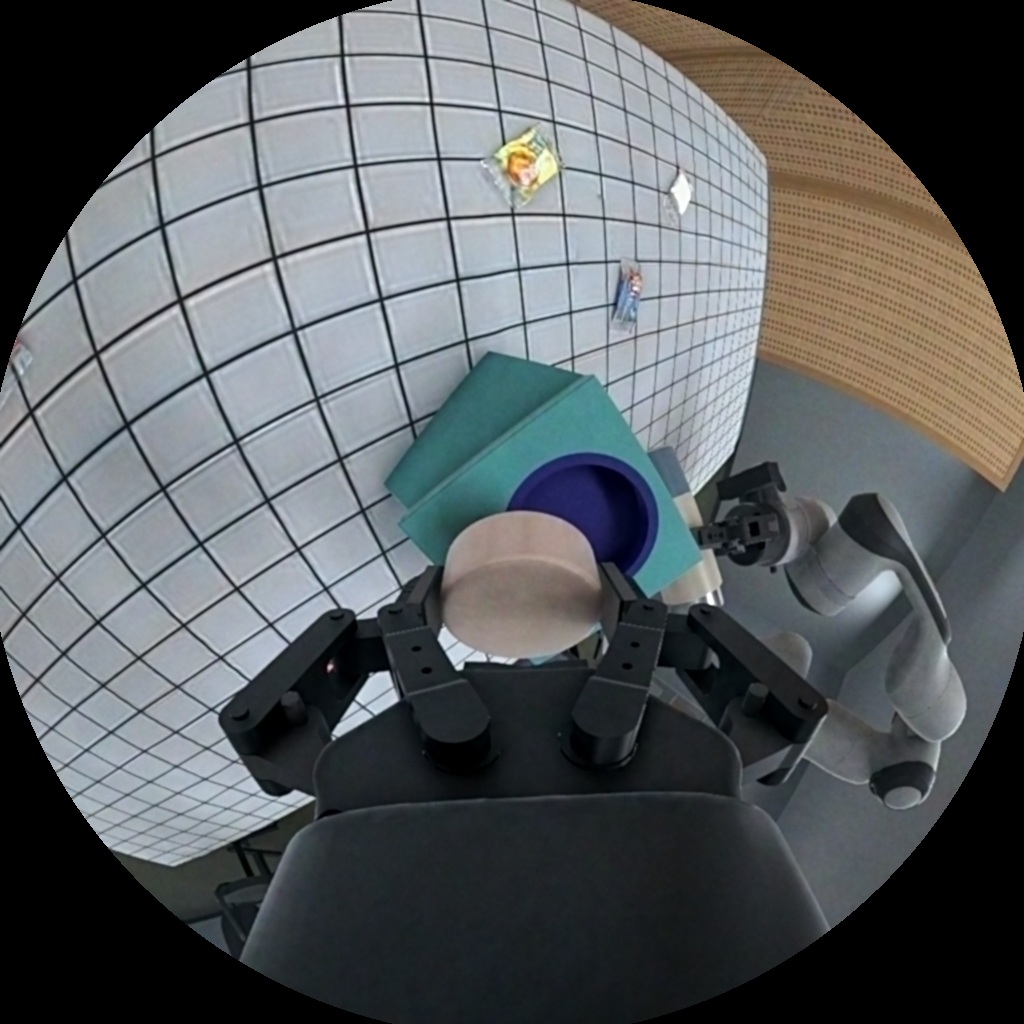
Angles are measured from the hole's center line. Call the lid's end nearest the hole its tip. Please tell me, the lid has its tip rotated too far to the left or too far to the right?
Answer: Too far to the right.
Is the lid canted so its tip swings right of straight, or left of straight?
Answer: Right
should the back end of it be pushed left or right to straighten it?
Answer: right
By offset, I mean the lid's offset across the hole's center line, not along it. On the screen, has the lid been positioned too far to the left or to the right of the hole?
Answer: It has been positioned too far to the left.
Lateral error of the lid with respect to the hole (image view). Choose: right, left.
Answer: Left
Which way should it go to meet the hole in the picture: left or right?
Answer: Right
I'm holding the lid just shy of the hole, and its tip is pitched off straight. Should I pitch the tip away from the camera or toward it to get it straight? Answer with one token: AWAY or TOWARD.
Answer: AWAY
